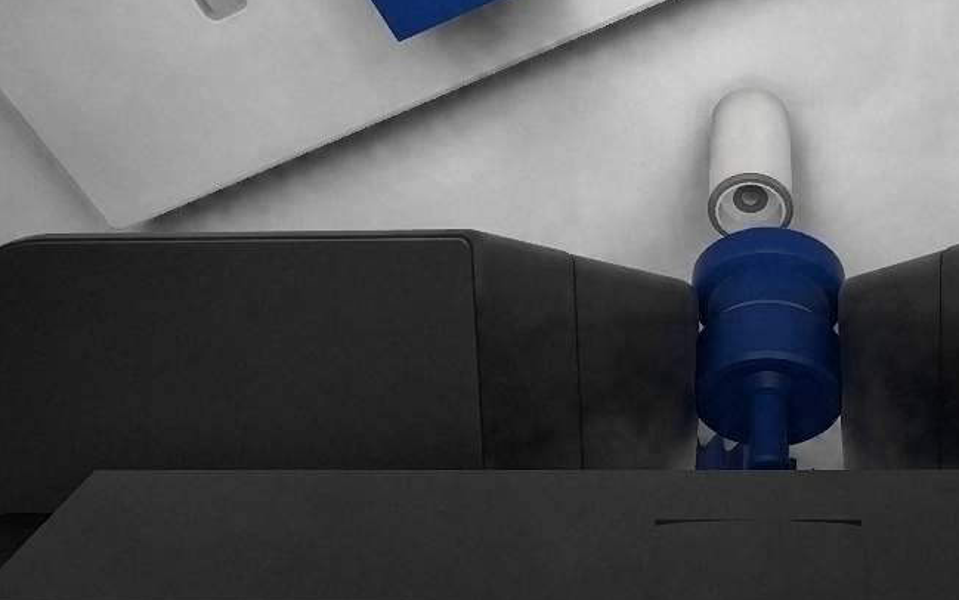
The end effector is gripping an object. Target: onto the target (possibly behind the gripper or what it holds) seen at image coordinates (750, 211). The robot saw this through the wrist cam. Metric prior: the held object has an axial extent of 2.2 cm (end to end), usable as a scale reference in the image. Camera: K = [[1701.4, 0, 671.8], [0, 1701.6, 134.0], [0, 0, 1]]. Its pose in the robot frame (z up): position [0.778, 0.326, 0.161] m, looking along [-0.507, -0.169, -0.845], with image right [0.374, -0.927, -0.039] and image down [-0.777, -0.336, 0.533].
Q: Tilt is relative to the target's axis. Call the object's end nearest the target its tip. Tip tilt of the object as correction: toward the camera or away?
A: As correction, the tip should be tilted 10.2° away from the camera.

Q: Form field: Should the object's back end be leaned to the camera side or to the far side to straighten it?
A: The back end should be leaned 10.2° to the camera side.

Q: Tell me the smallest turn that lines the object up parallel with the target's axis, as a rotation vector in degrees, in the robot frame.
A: [-4, 10, 0]

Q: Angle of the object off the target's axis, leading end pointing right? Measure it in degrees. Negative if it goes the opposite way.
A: 0.6

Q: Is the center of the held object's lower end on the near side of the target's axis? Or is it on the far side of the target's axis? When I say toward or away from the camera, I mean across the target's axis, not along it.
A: Far side

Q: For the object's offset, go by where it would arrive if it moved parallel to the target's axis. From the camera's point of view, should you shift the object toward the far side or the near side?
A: The near side

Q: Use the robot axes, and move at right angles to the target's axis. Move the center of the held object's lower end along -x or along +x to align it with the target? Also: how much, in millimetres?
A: 0.8 mm +x

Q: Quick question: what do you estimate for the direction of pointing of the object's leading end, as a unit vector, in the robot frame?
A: [0.17, 0.06, -0.98]

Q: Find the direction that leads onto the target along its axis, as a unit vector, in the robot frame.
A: [0.00, 0.00, -1.00]

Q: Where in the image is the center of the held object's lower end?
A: [768, 277]

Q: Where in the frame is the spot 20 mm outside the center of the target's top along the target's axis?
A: [750, 341]

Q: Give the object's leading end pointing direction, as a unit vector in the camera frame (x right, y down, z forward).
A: [0.04, -0.67, 0.74]

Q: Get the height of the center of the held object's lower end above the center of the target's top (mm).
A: 8.5

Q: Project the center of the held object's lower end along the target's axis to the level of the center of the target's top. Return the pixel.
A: [767, 225]
